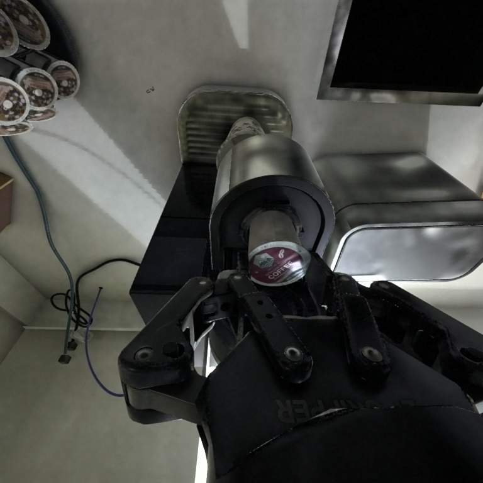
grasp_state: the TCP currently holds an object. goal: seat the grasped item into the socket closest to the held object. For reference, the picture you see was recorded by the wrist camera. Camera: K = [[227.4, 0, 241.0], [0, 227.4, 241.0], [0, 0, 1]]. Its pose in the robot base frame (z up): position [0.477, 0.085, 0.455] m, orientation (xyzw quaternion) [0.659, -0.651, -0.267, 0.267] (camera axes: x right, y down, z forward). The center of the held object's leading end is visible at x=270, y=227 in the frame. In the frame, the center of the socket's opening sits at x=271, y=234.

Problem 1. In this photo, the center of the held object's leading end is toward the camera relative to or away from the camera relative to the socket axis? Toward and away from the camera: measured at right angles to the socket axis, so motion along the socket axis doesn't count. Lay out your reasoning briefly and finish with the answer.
Leading end at x=270, y=227, socket at x=271, y=234
Gap along the axis ≈ 6.7 mm
Pushed straight in, it lands at x=270, y=222
Its miss has a component of 11.5 px toward the camera
Scale that way ≈ 0.81 px/mm
Offset = 11.5 / 0.81 = 14.2 mm
Answer: toward

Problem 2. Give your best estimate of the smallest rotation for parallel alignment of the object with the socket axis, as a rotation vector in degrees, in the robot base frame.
[-1, -2, 0]

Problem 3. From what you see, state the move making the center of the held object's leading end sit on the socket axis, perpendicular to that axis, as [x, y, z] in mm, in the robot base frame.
[-13.9, -2.5, 0.0]

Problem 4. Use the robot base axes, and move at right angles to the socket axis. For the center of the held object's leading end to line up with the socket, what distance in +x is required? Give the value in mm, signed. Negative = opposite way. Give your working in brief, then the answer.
Move right ≈ -0.3 mm, along [0.20, -0.98, 0.00]
Move away from the camera ≈ 14.1 mm, along [-0.98, -0.20, 0.00]
x: -0.3 × 0.2 + 14.1 × -0.98 = -13.9 mm
Answer: -13.9

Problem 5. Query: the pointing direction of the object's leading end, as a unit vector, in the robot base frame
[-0.03, 0.01, -1.00]
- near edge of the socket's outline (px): x=268, y=215
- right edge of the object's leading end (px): x=292, y=224
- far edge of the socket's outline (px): x=273, y=250
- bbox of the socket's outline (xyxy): [247, 214, 296, 250]
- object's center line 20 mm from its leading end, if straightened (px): x=273, y=243
